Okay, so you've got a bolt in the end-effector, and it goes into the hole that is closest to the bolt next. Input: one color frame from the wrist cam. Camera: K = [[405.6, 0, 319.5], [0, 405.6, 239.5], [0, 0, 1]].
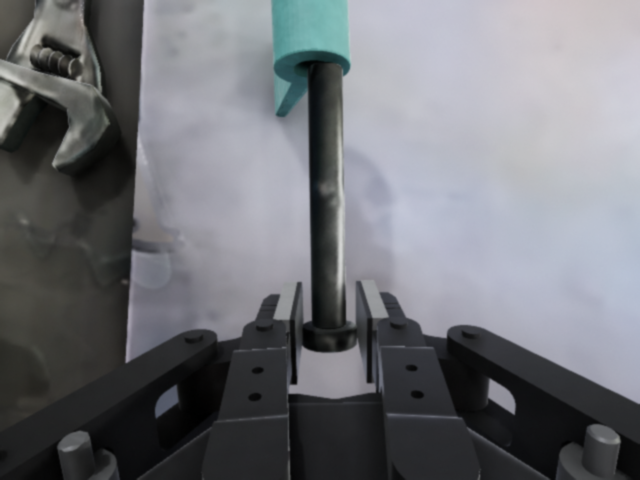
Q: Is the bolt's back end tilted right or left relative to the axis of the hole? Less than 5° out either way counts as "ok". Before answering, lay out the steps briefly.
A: Leading end at (324, 68)
50 mm back along its center line: (327, 200)
If it were straight, that would be at (330, 199)
The difference has a component of 3.1 px left
At about 2.64 px/mm, that's 3.1 / 2.64 = 1.2 mm
Its back end leans asin(1.2 / 50) = 1° that way, so its leading end points right
=> ok

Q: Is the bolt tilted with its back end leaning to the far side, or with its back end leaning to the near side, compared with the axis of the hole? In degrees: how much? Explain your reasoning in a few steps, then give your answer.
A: If it were straight, the bolt would be seen about 65° from end-on
It's seen about 70° from end-on
Its back end leans 70 - 65 = 5° to the far side, so its leading end points to the near side
=> 5° to the far side

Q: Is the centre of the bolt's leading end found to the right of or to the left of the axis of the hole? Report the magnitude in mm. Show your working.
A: Leading end at (324, 68), hole at (312, 69)
Gap along the axis ≈ 1.6 mm
Pushed straight in, it lands at (324, 64)
Its miss has a component of 12.5 px right
Scale that way ≈ 2.61 px/mm
Offset = 12.5 / 2.61 = 4.8 mm
=> 4.8 mm right

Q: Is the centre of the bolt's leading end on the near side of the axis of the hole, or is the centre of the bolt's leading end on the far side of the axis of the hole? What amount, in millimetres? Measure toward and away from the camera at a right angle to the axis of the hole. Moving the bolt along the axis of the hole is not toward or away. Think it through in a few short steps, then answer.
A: Leading end at (324, 68), hole at (312, 69)
Gap along the axis ≈ 1.6 mm
Pushed straight in, it lands at (324, 64)
Its miss has a component of 4.7 px to the near side
Scale that way ≈ 1.19 px/mm
Offset = 4.7 / 1.19 = 3.9 mm
=> 3.9 mm to the near side
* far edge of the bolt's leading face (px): (324, 74)
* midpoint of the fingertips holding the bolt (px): (329, 311)
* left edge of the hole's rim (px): (292, 70)
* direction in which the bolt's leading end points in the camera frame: [-0.02, -1.00, -0.05]
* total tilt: 5°
